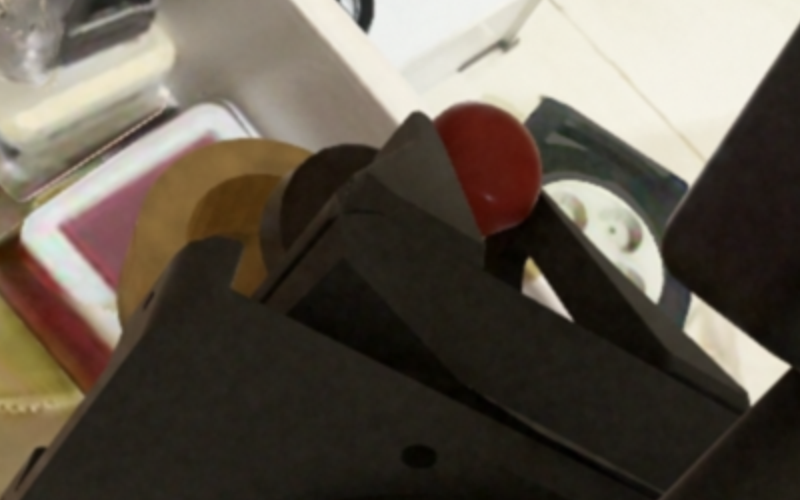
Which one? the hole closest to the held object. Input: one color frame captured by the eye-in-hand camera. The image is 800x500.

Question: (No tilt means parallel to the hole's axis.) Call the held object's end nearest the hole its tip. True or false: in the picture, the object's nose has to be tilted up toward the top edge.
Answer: False
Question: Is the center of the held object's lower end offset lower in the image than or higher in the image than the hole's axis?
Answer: Lower
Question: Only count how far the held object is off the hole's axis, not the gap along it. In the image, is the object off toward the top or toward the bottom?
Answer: Bottom
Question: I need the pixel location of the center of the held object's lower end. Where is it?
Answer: [342, 244]
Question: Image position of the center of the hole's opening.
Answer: [271, 244]
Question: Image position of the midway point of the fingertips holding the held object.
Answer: [460, 167]
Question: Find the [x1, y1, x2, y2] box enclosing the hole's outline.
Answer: [185, 173, 350, 321]
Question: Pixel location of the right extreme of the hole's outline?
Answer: [350, 262]
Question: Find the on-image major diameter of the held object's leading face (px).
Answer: 177 px
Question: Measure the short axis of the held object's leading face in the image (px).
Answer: 155 px
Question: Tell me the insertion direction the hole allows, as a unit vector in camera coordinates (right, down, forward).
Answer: [-0.44, 0.48, 0.76]
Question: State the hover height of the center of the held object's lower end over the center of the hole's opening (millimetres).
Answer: 40 mm
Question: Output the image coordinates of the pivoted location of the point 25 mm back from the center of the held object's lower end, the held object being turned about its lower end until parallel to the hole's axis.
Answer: [376, 195]
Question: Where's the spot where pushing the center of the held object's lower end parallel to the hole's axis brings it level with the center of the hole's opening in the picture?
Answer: [298, 307]
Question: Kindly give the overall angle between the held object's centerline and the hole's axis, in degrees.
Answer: 14 deg
